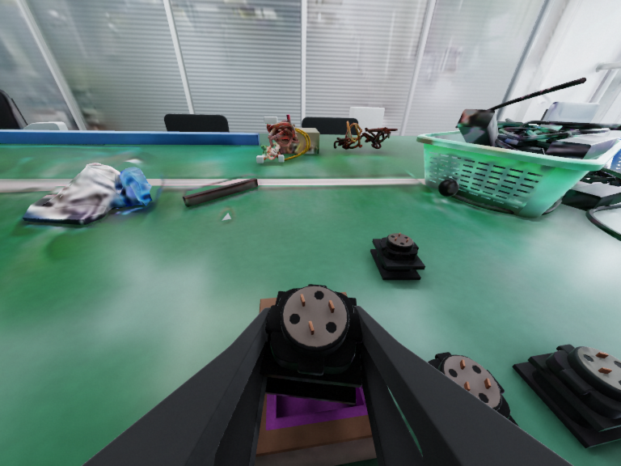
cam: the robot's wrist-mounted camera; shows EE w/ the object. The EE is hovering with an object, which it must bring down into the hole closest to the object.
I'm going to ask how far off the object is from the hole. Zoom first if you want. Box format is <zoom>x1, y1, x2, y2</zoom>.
<zoom>150, 206, 410, 466</zoom>
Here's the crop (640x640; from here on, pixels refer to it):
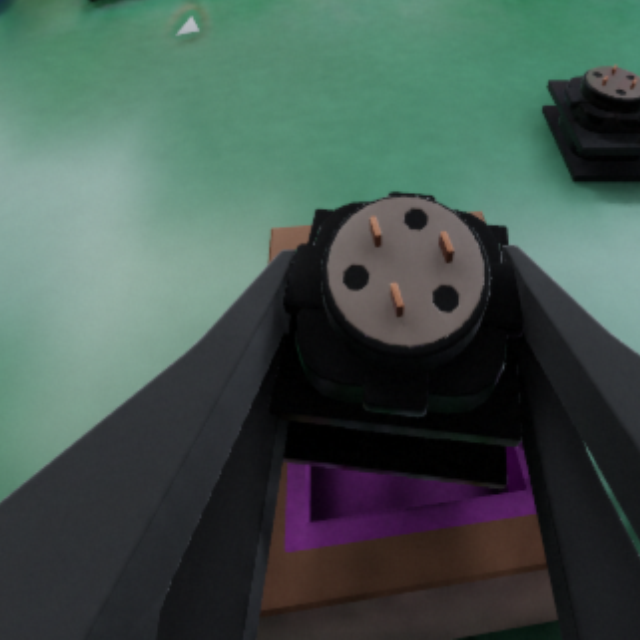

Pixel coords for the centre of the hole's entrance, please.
(402, 382)

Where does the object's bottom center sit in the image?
(400, 346)

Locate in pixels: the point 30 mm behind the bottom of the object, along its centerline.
(404, 279)

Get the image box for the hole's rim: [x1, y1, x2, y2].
[304, 284, 527, 523]

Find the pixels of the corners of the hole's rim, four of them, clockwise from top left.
(307, 300), (469, 284), (527, 489), (304, 523)

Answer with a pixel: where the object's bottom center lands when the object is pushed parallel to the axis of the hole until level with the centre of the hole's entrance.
(398, 390)

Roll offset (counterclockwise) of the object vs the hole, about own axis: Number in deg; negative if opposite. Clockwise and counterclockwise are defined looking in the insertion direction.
-12.6

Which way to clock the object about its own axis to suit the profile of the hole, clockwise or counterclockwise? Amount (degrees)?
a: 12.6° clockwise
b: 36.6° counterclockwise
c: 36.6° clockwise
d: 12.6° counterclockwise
d

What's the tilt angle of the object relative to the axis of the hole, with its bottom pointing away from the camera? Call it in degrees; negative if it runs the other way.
+10.4

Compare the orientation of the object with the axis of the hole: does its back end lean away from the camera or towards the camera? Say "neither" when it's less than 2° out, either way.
towards

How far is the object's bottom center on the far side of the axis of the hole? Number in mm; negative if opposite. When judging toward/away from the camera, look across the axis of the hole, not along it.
-1.8

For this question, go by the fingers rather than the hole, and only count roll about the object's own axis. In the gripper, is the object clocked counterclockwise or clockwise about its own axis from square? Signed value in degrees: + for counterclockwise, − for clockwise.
-6.5
